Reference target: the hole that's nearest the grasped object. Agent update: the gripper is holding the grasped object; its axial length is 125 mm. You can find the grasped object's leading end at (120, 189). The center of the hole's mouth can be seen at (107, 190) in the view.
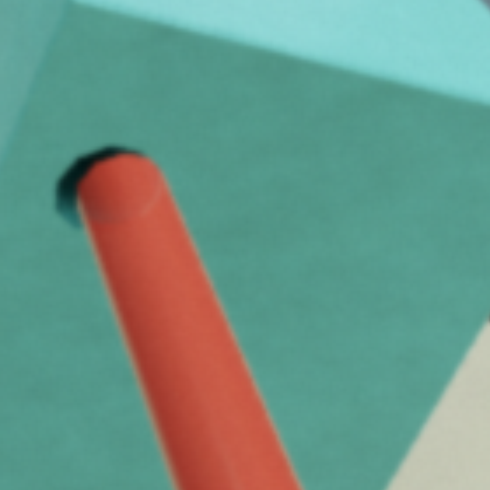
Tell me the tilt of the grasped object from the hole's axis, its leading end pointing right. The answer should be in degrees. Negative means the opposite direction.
0

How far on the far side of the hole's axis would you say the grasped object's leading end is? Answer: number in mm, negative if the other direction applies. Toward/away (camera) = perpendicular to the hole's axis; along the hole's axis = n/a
-2.3

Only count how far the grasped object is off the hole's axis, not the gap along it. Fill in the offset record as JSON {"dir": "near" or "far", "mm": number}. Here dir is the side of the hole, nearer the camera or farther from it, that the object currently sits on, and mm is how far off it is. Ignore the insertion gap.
{"dir": "near", "mm": 2.3}

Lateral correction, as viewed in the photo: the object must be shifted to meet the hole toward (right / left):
Left

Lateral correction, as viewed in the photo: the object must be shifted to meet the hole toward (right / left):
Left
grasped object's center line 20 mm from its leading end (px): (212, 426)
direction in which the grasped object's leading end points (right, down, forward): [-0.42, -0.51, 0.75]
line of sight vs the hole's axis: 38°
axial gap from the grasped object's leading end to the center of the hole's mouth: 3.3 mm
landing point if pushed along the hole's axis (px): (109, 160)
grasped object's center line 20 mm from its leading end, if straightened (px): (209, 420)
